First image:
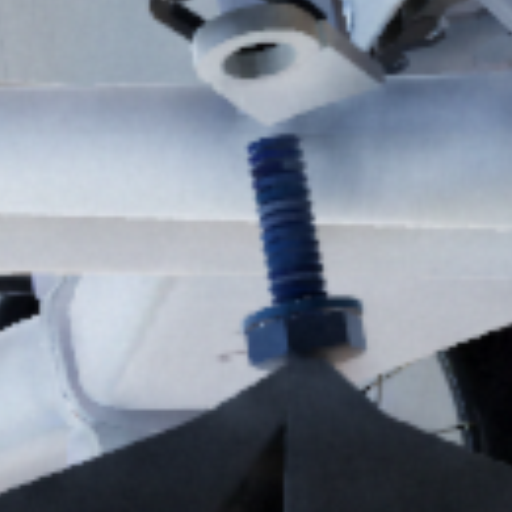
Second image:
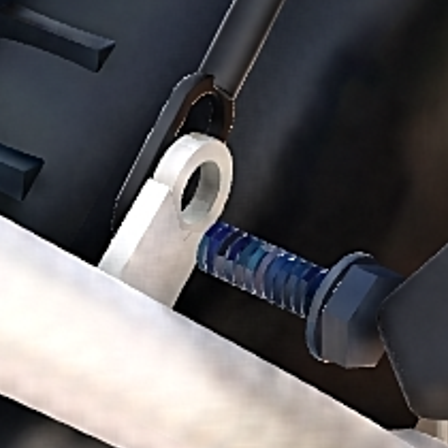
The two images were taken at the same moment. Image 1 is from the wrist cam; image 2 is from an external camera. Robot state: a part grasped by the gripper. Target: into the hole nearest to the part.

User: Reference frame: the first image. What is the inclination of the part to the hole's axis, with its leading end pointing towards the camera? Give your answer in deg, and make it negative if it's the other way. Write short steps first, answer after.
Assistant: If it were straight, the part would be seen about 67° from end-on
It's seen about 71° from end-on
Its rear end leans 71 - 67 = 4° further from the camera, so its leading end points nearer to the camera
Answer: 4

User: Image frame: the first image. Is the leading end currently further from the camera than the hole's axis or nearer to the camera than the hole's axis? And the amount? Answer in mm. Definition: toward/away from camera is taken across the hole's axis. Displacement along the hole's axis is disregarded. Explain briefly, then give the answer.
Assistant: The first image: leading end at [273, 145], hole at [259, 60]
The second image: leading end at [213, 246], hole at [201, 192]
Let g be the gap along the axis, d the offset away from the first image's camera, and s the offset to the right in the first image
s ≈ -0.1 mm
In the first image it looks 8.3 mm out along the axis: 0.89 g + 0.45 d = 8.3
In the second image it looks 4.9 mm across the axis (down is positive): 0.79 d + 0.62 s = 4.9
Solving: g = 6.2 mm, d = 6.3 mm
Answer: Further, 6.3 mm

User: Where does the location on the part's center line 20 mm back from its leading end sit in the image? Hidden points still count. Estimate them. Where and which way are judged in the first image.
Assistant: [306, 342]

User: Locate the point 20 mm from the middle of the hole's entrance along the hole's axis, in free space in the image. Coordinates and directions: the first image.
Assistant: [294, 256]

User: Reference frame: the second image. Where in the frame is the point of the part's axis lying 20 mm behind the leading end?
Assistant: [363, 316]

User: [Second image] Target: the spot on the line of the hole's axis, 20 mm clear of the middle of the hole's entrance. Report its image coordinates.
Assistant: [354, 250]

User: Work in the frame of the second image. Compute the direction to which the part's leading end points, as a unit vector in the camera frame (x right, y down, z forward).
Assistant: [-0.82, -0.38, 0.43]

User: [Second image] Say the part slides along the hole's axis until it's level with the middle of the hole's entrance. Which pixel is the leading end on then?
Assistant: [167, 228]

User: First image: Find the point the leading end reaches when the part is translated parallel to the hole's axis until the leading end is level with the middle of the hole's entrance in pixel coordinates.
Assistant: [263, 89]

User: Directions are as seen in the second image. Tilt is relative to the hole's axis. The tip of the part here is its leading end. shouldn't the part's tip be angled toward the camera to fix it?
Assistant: yes

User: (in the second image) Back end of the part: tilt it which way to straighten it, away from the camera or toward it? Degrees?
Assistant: Away from the camera, 3°
